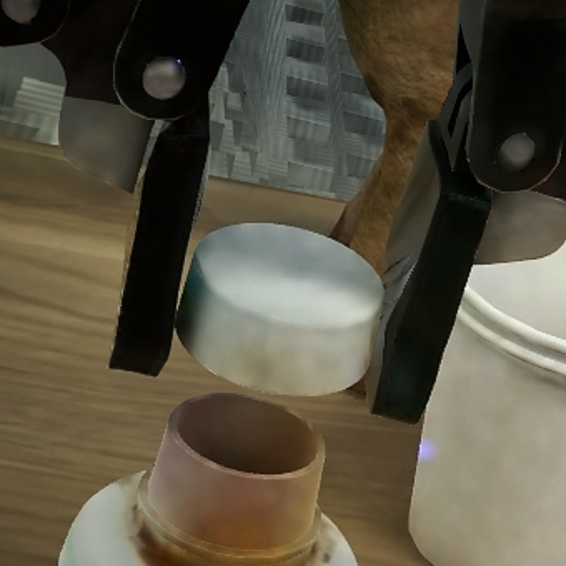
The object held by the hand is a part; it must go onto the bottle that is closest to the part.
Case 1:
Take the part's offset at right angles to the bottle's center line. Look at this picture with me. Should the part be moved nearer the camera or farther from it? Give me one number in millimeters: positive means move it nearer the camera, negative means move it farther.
+2 mm
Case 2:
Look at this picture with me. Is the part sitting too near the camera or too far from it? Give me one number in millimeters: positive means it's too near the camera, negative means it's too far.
-2 mm
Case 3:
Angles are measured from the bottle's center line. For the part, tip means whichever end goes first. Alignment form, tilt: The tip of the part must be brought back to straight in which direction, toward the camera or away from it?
The tip must be brought back 2.7° toward the camera.
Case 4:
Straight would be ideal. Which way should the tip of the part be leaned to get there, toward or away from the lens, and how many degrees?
Toward the lens, 2.7°
